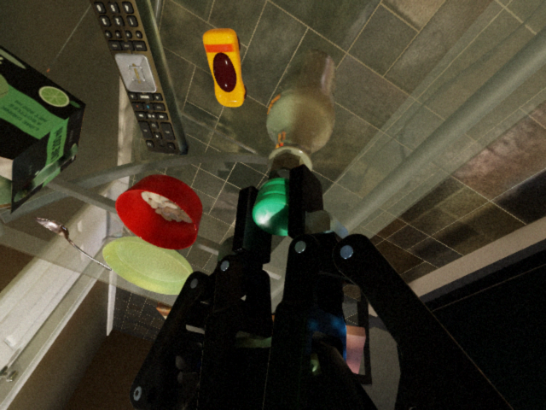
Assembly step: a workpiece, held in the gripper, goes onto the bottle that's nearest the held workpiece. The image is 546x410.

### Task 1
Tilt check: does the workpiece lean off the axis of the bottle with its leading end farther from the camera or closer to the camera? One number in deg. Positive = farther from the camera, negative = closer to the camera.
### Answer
0

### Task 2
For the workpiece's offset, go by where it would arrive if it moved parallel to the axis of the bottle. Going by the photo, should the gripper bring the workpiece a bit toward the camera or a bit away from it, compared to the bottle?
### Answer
A bit toward the camera, 1.7 mm.

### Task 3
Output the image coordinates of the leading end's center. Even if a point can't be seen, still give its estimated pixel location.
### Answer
(282, 196)

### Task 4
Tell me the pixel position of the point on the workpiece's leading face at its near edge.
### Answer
(287, 177)

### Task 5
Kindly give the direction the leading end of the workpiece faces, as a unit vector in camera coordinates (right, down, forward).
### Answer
[0.18, -0.69, 0.70]

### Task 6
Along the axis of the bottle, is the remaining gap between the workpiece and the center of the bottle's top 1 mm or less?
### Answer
No

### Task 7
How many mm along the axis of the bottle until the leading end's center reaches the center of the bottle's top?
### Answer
9.7 mm

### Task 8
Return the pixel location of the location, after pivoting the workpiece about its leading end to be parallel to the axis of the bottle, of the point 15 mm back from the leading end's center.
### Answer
(278, 217)

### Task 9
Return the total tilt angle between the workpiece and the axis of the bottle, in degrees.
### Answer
0°
